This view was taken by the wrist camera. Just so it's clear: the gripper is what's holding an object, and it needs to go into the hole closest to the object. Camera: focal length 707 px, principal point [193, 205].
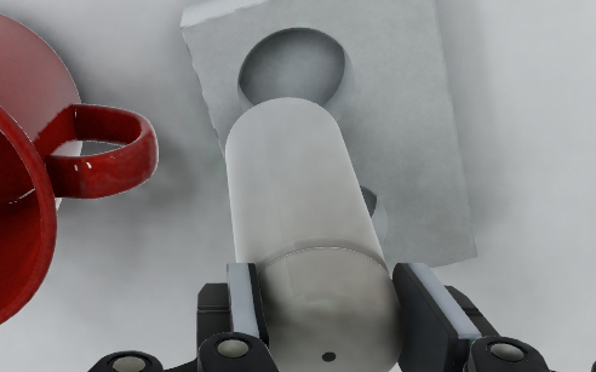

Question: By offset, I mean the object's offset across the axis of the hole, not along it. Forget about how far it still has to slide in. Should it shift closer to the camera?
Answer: Yes
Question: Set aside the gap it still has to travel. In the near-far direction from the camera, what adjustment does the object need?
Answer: Move it nearer the camera.
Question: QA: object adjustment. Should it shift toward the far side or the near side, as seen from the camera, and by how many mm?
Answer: Near side, 14 mm
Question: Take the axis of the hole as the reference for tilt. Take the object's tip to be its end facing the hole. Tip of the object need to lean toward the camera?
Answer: No
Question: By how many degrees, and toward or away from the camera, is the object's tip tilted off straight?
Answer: 11 degrees, toward the camera.
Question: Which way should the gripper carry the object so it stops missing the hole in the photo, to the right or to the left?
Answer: It should carry it to the right.
